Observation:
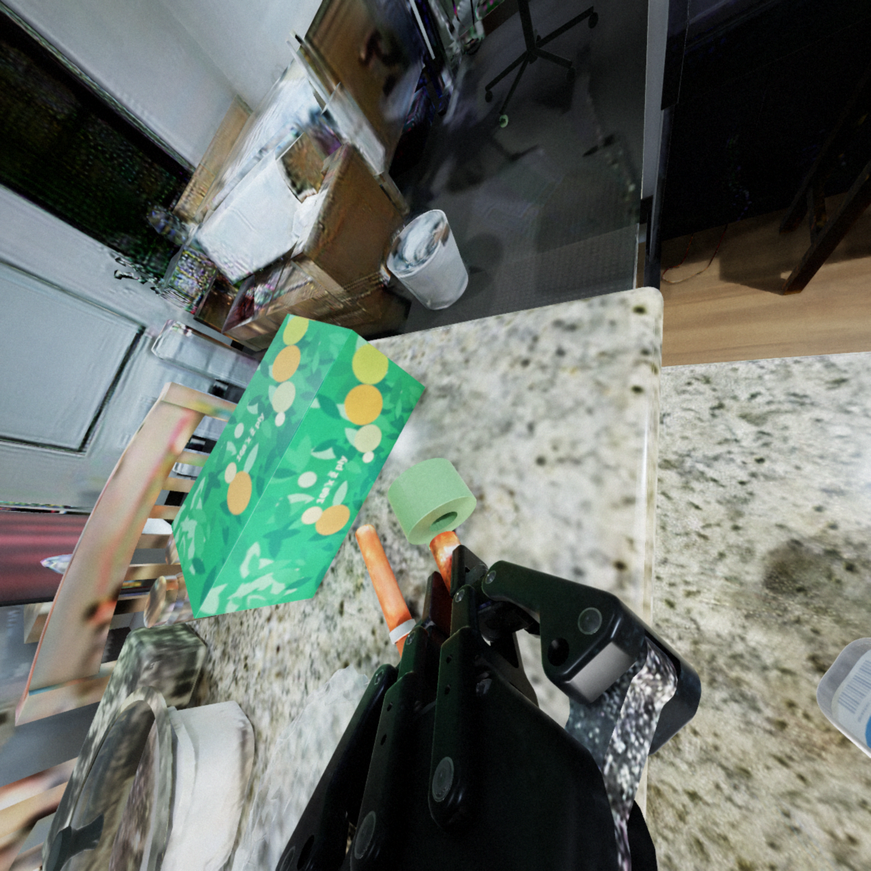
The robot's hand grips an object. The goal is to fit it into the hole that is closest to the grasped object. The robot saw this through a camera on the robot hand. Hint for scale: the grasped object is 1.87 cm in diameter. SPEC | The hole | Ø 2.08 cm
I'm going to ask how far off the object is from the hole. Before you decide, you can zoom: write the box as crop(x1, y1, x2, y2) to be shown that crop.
crop(390, 480, 490, 580)
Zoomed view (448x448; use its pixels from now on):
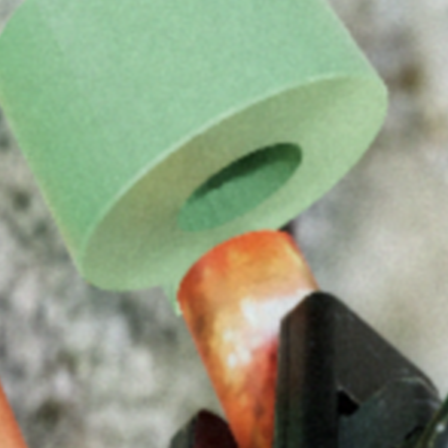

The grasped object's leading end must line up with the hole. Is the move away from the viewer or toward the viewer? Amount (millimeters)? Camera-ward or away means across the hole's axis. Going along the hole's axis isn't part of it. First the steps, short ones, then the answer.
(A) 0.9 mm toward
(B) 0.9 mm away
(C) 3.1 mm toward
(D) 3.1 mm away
Leading end at (238, 275), hole at (240, 188)
Gap along the axis ≈ 9.5 mm
Pushed straight in, it lands at (206, 217)
Its miss has a component of 7.5 px away from the viewer
Scale that way ≈ 2.4 px/mm
Offset = 7.5 / 2.4 = 3.1 mm
Answer: C

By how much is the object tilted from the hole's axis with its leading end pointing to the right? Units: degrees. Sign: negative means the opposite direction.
+3

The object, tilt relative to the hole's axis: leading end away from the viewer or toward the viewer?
away

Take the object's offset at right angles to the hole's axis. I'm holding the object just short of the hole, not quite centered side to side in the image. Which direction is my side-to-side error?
Leftward.

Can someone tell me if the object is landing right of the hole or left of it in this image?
It's landing left of it.

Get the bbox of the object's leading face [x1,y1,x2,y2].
[176, 229, 299, 319]

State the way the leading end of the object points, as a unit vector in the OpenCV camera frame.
[-0.37, -0.55, 0.75]

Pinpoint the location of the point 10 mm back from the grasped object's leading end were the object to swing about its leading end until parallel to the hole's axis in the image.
(274, 340)

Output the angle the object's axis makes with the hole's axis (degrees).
14°
